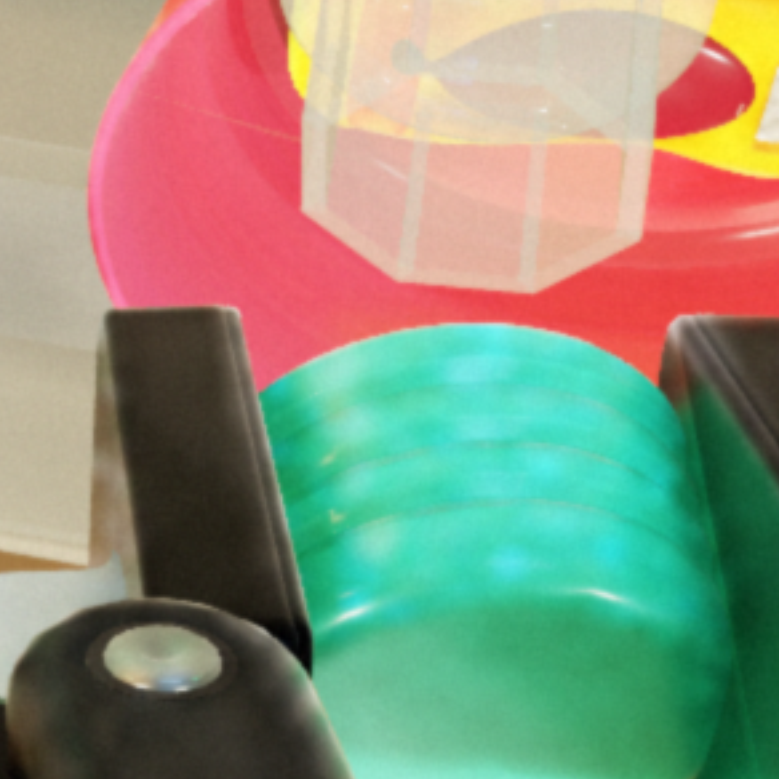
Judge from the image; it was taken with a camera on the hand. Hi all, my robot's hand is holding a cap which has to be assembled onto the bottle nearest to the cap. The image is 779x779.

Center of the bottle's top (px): [472, 180]
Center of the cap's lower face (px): [437, 475]
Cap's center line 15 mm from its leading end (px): [479, 707]
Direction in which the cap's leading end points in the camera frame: [0.00, -0.73, 0.68]
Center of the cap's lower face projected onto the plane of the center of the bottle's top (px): [467, 203]
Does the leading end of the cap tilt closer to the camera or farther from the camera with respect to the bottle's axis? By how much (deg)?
Farther, 4°
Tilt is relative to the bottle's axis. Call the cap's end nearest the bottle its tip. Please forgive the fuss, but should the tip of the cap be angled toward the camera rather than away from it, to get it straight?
Yes
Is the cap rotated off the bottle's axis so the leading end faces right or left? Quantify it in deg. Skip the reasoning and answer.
Left, 13°
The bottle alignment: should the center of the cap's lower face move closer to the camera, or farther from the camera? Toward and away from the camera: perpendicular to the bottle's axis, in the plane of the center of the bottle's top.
Closer
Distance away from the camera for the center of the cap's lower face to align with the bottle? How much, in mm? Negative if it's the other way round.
-2.0
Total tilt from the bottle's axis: 13°
